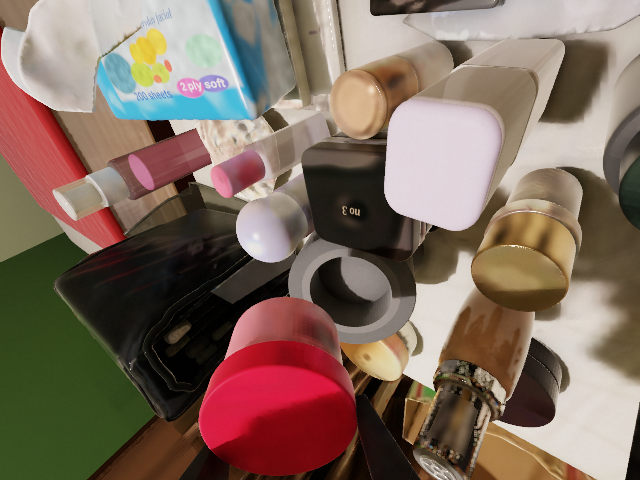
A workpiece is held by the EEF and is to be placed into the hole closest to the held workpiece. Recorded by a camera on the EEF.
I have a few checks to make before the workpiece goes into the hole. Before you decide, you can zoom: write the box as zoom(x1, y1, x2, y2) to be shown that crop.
zoom(120, 160, 440, 480)
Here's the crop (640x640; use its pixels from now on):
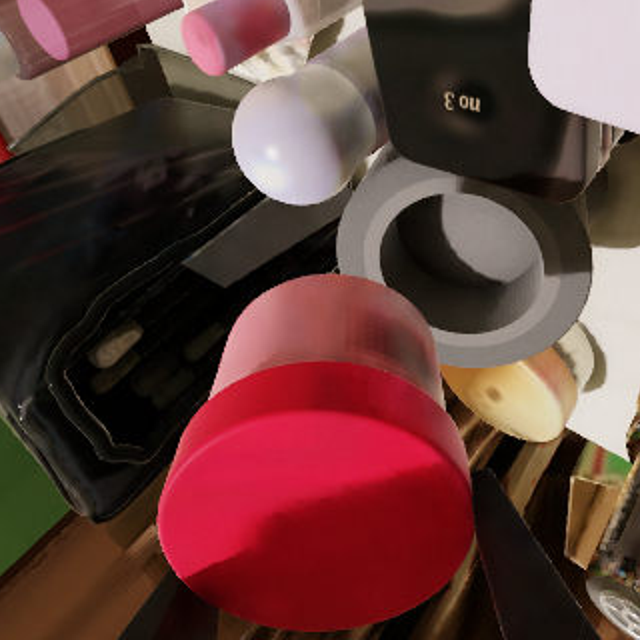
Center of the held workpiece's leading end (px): (332, 359)
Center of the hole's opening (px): (459, 266)
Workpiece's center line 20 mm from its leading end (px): (327, 425)
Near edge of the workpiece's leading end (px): (355, 273)
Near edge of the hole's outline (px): (484, 198)
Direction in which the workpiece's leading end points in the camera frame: [-0.05, -0.39, 0.92]
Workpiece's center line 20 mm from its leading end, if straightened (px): (303, 425)
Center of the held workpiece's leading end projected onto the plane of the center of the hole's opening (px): (390, 230)
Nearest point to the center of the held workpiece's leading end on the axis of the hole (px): (426, 409)

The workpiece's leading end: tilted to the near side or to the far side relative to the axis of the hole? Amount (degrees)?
Far side, 5°

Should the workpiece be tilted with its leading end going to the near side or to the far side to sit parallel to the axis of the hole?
Near side

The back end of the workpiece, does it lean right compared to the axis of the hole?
Yes

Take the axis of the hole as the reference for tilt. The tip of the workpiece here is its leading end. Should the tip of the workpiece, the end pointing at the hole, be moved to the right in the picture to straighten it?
Yes

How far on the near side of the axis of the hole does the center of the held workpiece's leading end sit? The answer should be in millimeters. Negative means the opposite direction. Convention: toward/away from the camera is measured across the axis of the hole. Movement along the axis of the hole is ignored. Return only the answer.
4.5

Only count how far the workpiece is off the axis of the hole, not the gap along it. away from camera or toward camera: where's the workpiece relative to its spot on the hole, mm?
toward camera, 4.5 mm
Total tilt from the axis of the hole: 15°
